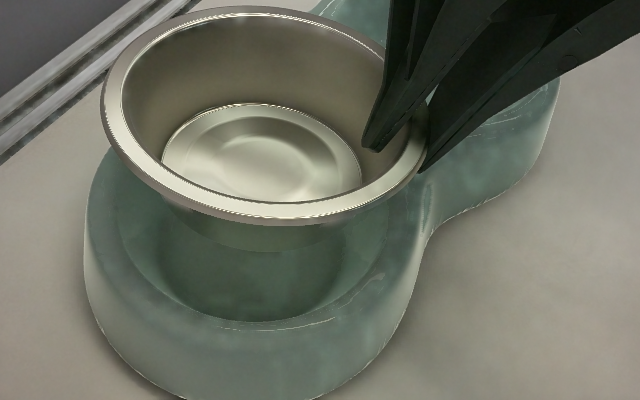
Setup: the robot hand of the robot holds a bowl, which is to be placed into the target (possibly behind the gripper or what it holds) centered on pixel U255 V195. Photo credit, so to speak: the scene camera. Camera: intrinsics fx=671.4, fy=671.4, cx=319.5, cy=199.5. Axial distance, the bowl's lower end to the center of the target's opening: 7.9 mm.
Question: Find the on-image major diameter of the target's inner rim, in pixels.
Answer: 277 px

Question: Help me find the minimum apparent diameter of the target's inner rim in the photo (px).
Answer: 225 px

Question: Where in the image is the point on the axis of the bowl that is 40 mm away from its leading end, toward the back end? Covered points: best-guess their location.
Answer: [270, 102]

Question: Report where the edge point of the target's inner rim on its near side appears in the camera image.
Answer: [245, 322]

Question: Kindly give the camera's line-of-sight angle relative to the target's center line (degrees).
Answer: 35°

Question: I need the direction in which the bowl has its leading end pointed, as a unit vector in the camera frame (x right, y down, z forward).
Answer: [-0.14, 0.67, 0.73]

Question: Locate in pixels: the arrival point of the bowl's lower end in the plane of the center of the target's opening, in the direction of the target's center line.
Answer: [262, 181]

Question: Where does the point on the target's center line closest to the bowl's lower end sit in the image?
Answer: [256, 185]

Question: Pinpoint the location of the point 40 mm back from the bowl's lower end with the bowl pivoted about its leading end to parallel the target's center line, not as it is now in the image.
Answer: [268, 110]

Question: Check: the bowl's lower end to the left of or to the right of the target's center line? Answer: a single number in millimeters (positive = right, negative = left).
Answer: 2.6

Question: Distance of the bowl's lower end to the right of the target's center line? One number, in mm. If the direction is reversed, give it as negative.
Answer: 2.6

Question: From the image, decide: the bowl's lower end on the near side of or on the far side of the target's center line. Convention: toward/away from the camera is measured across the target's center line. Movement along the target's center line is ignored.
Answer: far side

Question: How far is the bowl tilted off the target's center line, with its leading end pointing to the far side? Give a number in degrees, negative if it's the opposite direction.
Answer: -7

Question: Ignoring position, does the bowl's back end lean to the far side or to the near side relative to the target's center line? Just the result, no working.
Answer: far side

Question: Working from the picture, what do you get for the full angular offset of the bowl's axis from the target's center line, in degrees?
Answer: 7°
